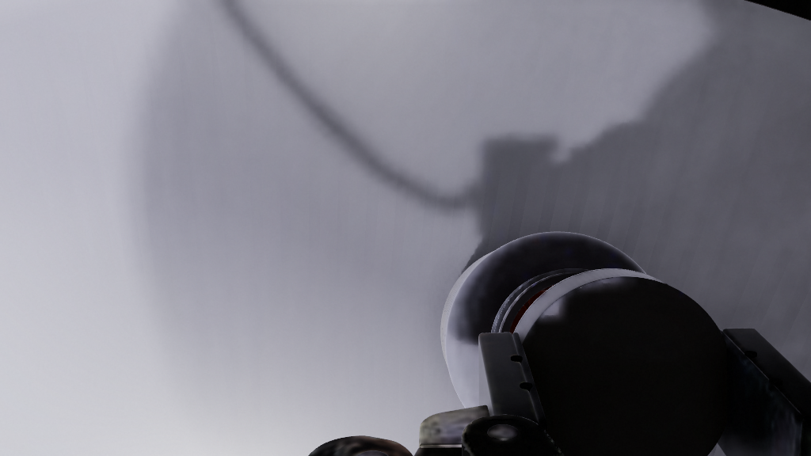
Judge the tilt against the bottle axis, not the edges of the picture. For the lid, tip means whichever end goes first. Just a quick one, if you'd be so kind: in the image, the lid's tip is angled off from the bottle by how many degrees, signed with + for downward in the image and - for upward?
-7°

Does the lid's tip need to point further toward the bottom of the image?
Yes

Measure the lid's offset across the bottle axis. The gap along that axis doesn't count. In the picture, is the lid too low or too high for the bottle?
It's too low in the picture.

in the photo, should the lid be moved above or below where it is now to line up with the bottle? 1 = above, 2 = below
1

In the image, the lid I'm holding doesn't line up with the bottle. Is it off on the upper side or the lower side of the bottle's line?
lower

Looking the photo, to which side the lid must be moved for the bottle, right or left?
Left
